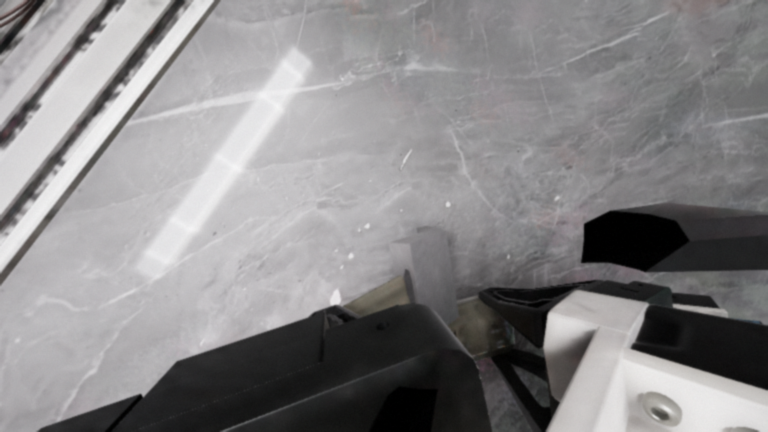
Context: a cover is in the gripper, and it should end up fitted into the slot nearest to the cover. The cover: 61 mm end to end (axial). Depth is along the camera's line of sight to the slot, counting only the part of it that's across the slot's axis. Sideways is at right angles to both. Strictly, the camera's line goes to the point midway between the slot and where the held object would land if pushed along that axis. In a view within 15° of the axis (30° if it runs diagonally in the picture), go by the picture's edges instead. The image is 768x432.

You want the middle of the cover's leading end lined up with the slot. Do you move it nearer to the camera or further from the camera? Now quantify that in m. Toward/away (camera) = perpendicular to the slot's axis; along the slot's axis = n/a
0.000 m
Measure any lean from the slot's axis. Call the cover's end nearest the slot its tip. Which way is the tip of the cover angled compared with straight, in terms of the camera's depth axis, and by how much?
Toward the camera, 10.0°
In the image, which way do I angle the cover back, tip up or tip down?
Tip down
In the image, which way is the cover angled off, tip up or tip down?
Tip up
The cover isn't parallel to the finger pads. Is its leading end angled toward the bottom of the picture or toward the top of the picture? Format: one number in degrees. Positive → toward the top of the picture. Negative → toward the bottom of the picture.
0.7
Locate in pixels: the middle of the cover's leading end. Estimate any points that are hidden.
(408, 291)
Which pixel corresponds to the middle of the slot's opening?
(410, 290)
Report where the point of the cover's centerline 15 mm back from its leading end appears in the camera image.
(388, 303)
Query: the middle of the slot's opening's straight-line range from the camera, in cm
16.3 cm
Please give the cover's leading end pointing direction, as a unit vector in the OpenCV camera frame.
[0.80, -0.30, 0.51]
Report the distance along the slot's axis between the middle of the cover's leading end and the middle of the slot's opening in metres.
0.001 m
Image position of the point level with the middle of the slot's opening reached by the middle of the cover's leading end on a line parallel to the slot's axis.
(409, 290)
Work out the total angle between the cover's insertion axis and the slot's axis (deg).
10.4
